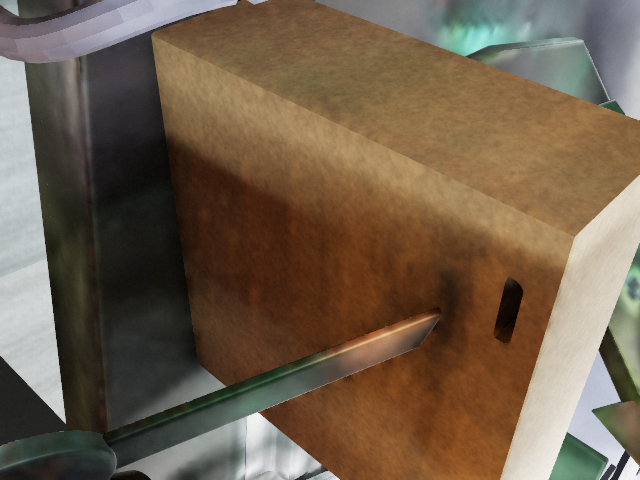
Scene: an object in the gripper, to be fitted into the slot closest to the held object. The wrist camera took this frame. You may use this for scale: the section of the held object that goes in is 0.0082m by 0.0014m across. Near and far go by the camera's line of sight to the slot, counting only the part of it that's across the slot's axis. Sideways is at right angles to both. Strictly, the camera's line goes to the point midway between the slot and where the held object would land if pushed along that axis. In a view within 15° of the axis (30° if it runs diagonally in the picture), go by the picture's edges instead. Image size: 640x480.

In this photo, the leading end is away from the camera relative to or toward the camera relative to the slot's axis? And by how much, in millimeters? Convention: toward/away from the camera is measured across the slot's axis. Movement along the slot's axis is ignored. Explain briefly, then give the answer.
Leading end at (431, 326), slot at (508, 312)
Gap along the axis ≈ 2.7 mm
Pushed straight in, it lands at (445, 313)
Its miss has a component of 45.8 px away from the camera
Scale that way ≈ 6.07 px/mm
Offset = 45.8 / 6.07 = 7.5 mm
Final answer: 7.5 mm away
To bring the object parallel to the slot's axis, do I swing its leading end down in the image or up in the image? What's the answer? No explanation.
up
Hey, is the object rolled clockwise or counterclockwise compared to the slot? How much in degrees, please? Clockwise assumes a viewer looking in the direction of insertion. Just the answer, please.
19° clockwise
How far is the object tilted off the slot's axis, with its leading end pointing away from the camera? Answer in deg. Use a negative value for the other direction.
-5
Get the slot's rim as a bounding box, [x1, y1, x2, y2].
[493, 278, 523, 343]
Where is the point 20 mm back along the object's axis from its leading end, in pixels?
(270, 392)
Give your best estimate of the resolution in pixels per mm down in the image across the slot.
10.0
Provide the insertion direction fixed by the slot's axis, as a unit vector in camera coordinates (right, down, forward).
[0.68, -0.46, 0.57]
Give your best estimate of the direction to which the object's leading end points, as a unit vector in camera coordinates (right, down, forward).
[0.87, -0.28, 0.42]
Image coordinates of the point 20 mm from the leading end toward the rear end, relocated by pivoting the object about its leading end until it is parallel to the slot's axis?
(307, 437)
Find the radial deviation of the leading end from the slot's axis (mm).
8.7
